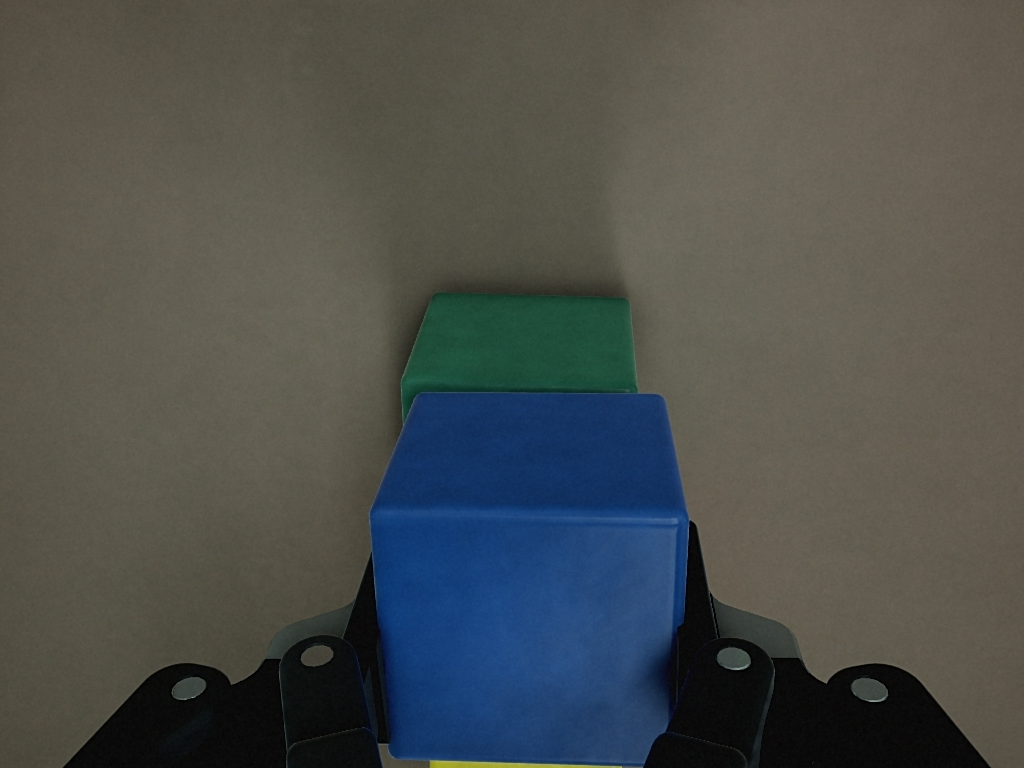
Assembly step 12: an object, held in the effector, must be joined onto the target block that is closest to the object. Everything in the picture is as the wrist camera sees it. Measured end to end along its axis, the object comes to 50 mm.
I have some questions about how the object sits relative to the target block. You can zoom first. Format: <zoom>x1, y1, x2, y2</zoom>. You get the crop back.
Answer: <zoom>210, 148, 830, 768</zoom>
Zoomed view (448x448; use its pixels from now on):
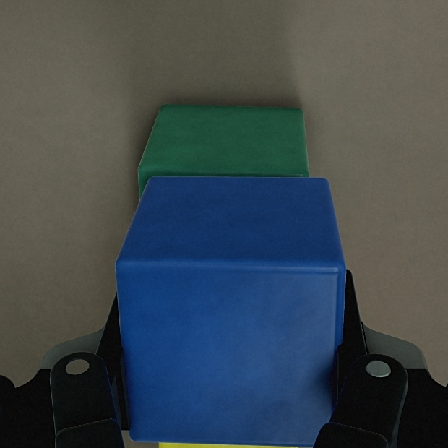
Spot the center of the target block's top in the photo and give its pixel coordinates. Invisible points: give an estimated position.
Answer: (222, 243)
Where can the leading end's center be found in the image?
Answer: (238, 254)
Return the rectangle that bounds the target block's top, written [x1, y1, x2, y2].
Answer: [136, 167, 309, 312]
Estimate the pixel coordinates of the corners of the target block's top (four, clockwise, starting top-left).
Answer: (136, 167), (309, 172), (300, 312), (144, 305)
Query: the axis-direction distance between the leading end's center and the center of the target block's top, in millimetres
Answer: 10.2 mm
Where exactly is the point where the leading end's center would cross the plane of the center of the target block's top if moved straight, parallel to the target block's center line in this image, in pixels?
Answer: (240, 235)
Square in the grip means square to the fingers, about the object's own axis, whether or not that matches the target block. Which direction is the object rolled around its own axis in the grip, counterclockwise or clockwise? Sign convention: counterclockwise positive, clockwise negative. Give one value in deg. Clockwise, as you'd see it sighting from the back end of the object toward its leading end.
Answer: -1
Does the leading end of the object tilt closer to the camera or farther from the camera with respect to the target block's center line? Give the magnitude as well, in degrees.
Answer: Farther, 5 degrees
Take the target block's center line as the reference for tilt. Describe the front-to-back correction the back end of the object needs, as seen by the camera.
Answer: Leaning away from the camera
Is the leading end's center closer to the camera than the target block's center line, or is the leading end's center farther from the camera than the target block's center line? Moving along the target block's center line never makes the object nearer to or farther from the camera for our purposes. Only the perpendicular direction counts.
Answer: Closer
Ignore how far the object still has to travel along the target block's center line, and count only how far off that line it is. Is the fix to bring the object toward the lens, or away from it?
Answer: Away from the lens, 3.3 mm.
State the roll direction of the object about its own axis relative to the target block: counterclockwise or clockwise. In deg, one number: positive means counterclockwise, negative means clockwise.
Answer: 1
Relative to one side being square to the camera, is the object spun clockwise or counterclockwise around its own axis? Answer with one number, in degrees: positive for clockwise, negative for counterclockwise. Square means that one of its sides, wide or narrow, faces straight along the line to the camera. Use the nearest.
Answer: -4
